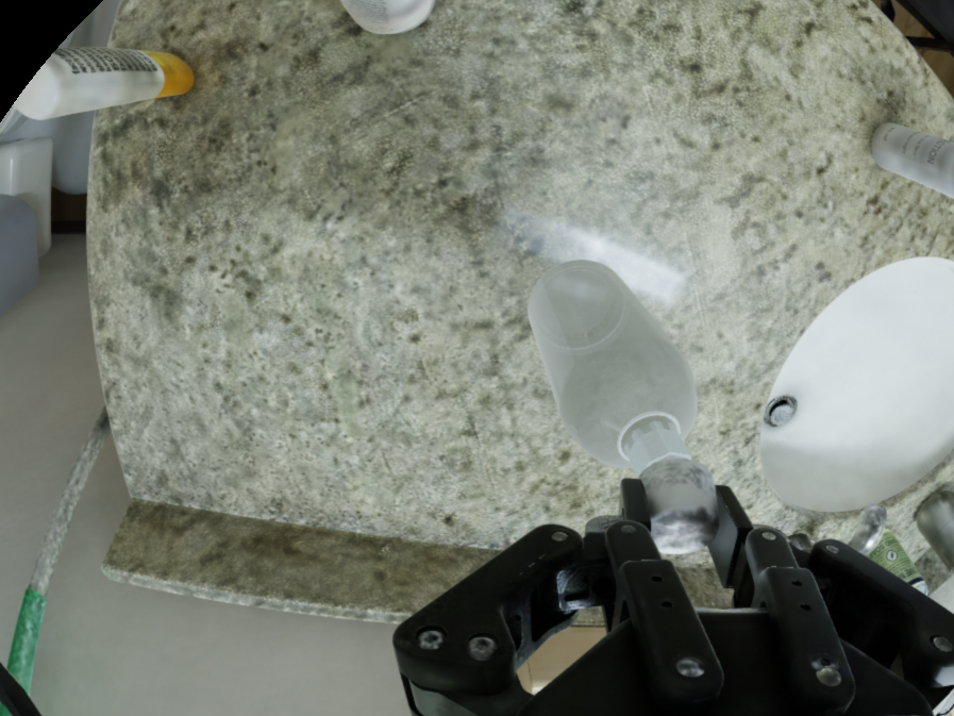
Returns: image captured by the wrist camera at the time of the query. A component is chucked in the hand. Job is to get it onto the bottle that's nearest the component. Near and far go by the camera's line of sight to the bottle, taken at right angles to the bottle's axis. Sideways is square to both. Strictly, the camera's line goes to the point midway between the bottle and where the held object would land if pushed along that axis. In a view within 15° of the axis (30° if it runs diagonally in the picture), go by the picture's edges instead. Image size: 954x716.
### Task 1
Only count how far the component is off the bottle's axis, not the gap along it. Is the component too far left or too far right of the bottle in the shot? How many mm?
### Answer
Right, 1 mm

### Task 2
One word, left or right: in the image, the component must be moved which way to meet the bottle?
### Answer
left

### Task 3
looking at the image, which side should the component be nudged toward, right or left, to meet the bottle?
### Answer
left

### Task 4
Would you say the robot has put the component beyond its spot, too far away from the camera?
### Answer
No

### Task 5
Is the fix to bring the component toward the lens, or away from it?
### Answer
Away from the lens, 3 mm.

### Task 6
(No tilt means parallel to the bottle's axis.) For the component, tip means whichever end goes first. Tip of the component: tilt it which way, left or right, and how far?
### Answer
17° to the left

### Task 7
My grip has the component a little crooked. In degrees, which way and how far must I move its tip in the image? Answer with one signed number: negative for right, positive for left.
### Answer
17°
